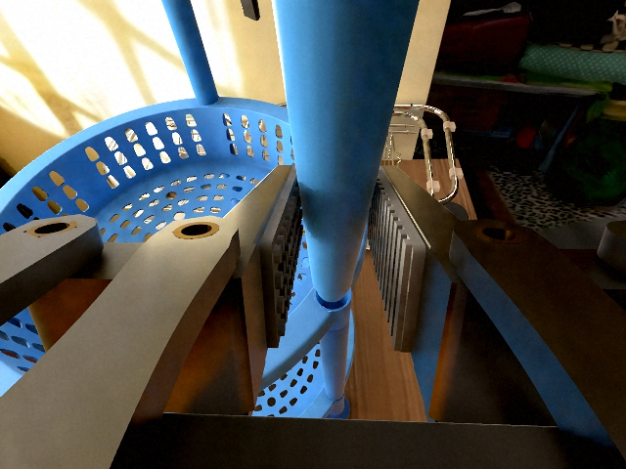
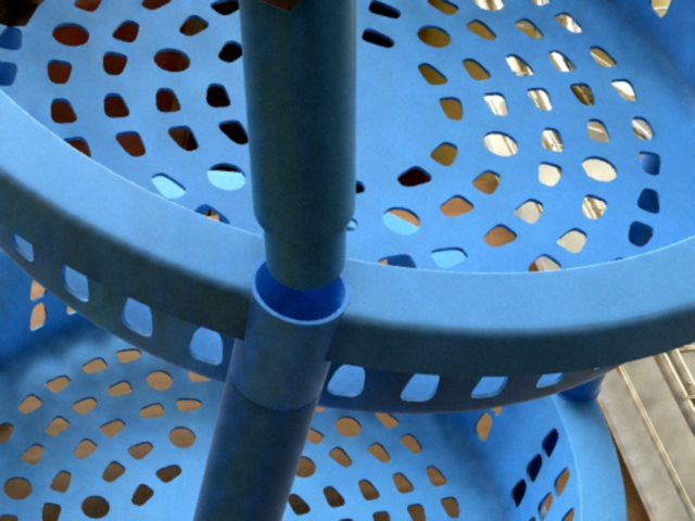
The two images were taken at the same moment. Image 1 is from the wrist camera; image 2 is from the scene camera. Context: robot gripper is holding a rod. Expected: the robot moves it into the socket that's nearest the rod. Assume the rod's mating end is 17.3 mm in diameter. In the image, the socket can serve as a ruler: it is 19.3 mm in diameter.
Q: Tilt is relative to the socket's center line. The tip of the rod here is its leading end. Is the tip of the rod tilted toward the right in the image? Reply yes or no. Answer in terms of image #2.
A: yes
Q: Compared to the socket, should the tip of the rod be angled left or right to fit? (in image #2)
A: Left.
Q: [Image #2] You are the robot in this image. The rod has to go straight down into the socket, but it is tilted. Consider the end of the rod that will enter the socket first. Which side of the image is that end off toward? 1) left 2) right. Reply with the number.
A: 2
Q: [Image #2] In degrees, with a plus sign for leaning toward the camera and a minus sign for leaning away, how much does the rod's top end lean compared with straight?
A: +8°
